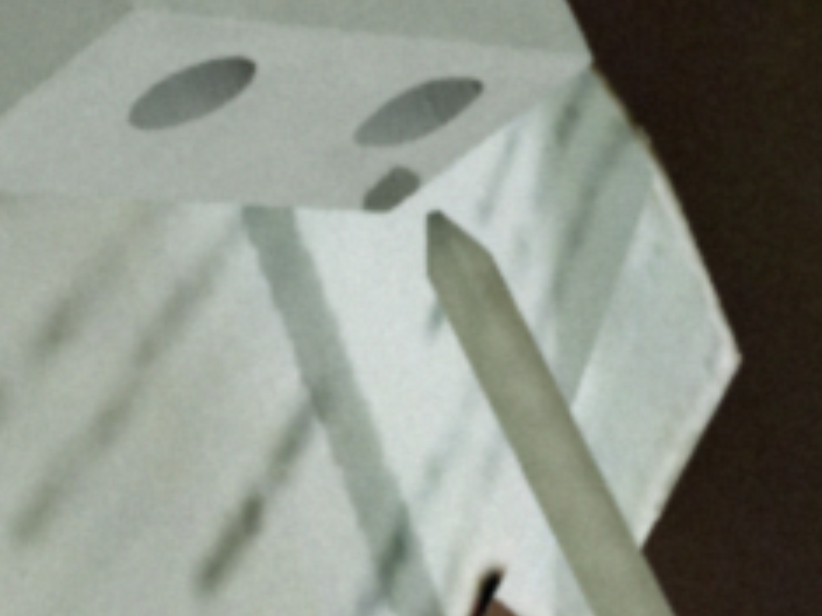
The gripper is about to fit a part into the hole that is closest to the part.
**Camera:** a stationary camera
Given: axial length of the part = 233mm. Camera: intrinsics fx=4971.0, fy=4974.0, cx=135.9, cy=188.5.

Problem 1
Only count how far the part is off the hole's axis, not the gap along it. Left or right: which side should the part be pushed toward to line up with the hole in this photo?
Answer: right

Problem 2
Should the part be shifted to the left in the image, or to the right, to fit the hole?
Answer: It should be shifted to the right.

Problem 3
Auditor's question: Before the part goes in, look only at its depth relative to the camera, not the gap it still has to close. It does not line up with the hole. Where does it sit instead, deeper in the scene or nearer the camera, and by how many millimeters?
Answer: Deeper in the scene, 4 mm

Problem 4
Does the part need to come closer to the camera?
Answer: Yes.

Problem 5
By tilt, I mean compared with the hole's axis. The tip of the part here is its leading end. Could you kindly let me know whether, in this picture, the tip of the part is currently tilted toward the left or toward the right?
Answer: The tip is tilted toward the left.

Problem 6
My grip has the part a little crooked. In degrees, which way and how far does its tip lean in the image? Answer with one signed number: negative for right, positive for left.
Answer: 2°
